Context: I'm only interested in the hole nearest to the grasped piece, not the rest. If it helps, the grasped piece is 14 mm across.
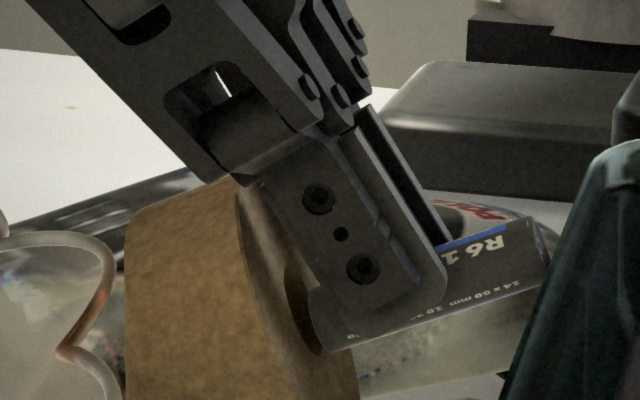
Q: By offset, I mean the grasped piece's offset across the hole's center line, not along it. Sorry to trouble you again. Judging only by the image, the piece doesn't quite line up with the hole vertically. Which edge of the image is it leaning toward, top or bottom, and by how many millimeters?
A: Bottom, 3 mm
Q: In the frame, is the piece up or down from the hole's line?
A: It's down from the line in the frame.
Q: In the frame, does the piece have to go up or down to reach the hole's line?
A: It has to go up in the frame.
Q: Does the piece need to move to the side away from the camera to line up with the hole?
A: Yes
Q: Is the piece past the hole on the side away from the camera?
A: No
